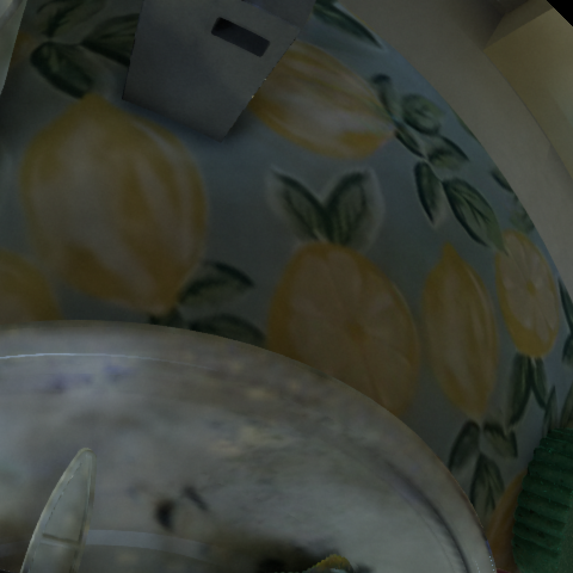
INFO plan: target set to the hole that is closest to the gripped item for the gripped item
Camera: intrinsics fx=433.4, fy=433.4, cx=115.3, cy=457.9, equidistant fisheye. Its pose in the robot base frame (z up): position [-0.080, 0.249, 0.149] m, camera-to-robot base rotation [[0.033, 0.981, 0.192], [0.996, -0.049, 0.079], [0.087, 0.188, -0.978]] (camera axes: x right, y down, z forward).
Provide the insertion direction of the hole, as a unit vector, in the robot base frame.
[-0.90, 0.44, 0.00]

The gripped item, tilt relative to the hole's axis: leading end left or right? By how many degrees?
5 deg left

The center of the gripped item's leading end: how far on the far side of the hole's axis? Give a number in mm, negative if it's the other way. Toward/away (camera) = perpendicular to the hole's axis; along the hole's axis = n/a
-1.0

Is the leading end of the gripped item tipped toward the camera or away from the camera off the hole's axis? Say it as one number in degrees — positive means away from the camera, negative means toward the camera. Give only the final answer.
+2

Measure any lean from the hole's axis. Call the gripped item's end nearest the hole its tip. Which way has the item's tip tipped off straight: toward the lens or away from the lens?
Away from the lens, by 2°.

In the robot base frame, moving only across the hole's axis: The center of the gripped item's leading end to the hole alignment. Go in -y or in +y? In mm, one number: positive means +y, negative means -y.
-9.0

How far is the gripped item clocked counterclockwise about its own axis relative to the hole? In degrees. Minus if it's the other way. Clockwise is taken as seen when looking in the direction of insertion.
-10

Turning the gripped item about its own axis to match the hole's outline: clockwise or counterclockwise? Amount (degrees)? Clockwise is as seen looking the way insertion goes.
10 deg counterclockwise

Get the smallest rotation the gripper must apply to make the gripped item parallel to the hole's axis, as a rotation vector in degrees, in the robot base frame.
[1, 2, -4]

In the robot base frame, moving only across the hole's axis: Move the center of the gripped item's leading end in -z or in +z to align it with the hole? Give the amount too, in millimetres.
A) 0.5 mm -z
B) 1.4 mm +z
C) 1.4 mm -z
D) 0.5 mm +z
C
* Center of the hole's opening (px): (240, 37)
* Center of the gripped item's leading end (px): (89, 449)
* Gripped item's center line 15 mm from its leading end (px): (67, 514)
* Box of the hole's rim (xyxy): [210, 16, 271, 58]
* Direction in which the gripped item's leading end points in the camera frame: [0.33, -0.94, -0.12]
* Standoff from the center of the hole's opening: 120.7 mm
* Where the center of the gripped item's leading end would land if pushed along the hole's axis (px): (274, 50)
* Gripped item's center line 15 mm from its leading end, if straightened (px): (62, 511)
